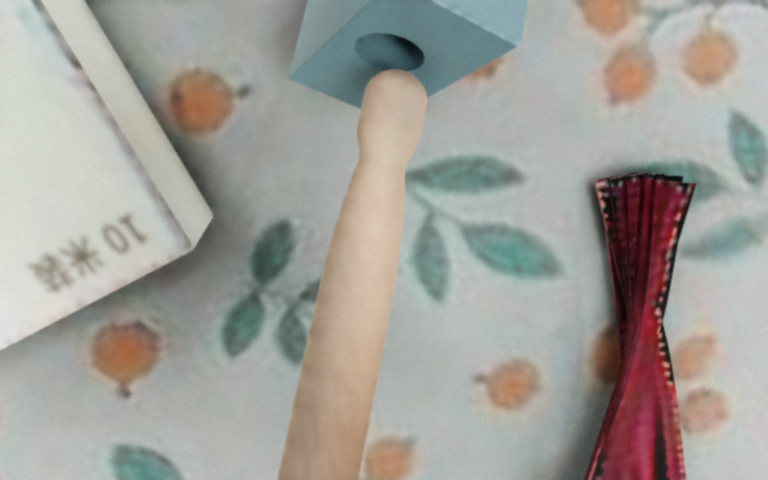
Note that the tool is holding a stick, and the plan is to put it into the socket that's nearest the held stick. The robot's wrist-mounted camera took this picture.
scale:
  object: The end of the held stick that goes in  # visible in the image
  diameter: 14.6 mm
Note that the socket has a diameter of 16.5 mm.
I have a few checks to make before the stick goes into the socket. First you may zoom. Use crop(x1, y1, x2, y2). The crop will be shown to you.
crop(230, 0, 540, 310)
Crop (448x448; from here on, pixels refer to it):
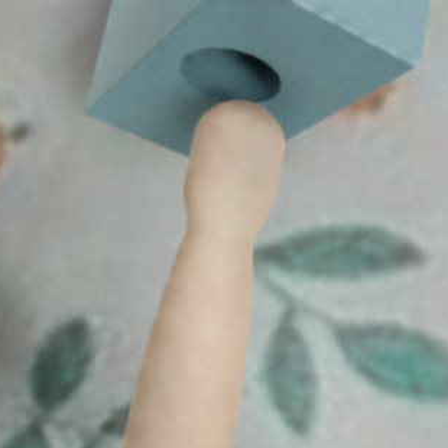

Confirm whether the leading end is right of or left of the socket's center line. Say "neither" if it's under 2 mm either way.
Right

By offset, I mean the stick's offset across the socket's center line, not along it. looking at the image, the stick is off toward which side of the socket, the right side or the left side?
the right side

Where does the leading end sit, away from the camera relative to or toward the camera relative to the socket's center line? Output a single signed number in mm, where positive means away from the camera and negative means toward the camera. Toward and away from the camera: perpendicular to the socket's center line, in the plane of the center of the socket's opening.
2

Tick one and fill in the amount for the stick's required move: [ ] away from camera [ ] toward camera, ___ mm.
Toward camera, 2 mm

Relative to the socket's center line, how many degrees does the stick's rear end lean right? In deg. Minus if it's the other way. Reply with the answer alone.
0

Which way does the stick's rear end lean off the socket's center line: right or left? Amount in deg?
0°

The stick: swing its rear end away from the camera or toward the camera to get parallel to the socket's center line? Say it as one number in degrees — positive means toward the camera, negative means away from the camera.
3

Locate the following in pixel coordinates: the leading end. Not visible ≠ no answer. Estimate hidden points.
[246, 104]

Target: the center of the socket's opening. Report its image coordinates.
[230, 77]

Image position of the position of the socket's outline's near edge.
[235, 50]

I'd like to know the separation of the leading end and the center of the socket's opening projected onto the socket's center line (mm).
3 mm

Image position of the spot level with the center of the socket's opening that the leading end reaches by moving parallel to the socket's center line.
[250, 88]
